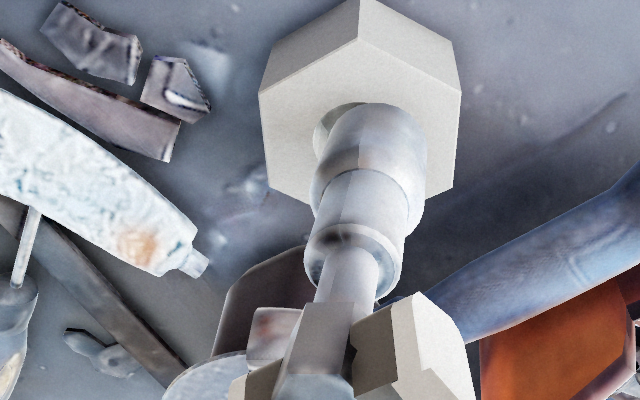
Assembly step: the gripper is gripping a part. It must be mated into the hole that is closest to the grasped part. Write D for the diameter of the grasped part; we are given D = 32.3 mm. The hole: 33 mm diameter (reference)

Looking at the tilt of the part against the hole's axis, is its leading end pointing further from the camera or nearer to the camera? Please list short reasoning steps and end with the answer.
Leading end at (377, 148)
50 mm back along its center line: (359, 230)
If it were straight, that would be at (376, 251)
The difference has a component of 18.5 px nearer to the camera
At about 2.87 px/mm, that's 18.5 / 2.87 = 6.4 mm
Its tail end leans asin(6.4 / 50) = 7° that way, so its leading end points further from the camera
So: Further
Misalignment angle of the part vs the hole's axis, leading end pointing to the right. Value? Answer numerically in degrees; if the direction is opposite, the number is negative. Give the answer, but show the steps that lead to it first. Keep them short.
Leading end at (377, 148)
50 mm back along its center line: (359, 230)
If it were straight, that would be at (376, 251)
The difference has a component of 17.4 px to the left
At about 3.81 px/mm, that's 17.4 / 3.81 = 4.6 mm
Its tail end leans asin(4.6 / 50) = 5° that way, so its leading end points to the right
So: 5
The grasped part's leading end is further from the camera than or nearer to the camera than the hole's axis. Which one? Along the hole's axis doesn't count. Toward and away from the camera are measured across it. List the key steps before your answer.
Leading end at (377, 148), hole at (358, 143)
Gap along the axis ≈ 17.8 mm
Pushed straight in, it lands at (377, 120)
Its miss has a component of 23.1 px nearer to the camera
Scale that way ≈ 2.43 px/mm
Offset = 23.1 / 2.43 = 9.5 mm
So: Nearer
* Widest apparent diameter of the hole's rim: 93 px
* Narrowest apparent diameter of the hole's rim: 79 px
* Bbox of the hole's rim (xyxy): [312, 102, 405, 180]
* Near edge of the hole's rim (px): (359, 101)
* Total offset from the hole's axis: 11.4 mm
